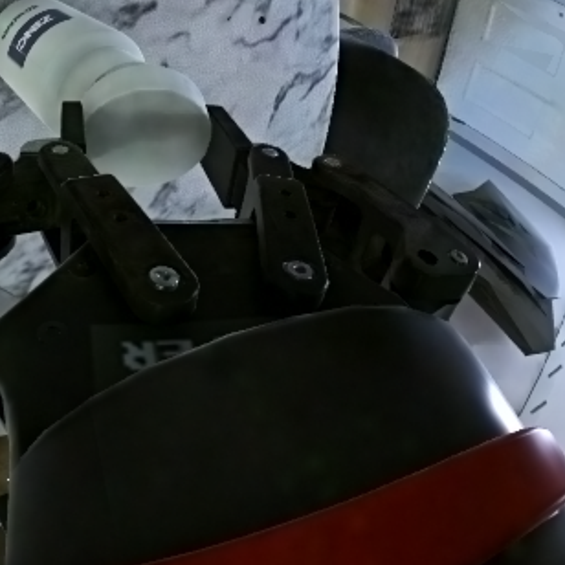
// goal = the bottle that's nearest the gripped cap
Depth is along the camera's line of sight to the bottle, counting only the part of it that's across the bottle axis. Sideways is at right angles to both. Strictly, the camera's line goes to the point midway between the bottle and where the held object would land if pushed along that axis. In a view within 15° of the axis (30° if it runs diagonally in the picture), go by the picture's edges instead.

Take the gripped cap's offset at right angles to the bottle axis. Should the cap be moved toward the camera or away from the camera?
away from the camera

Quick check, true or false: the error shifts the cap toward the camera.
True

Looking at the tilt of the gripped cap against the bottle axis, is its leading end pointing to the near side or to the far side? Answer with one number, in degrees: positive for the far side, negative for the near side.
11

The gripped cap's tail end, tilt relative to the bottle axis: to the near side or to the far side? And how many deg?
near side, 11°

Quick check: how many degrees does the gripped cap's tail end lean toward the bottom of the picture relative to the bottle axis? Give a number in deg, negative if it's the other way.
27

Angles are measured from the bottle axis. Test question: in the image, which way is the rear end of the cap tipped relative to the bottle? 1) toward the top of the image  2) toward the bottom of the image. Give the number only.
2

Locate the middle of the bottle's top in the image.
[124, 110]

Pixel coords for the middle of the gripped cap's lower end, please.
[141, 117]

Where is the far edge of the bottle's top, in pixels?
[153, 133]

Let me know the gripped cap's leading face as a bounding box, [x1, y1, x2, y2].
[76, 64, 204, 162]

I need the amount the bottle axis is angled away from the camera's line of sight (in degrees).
42°

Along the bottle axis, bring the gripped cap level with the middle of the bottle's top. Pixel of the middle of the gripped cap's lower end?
[121, 102]

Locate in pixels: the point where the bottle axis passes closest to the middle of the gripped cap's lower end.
[143, 126]

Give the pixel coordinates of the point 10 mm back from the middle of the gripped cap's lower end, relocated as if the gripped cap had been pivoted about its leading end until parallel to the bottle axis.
[157, 130]
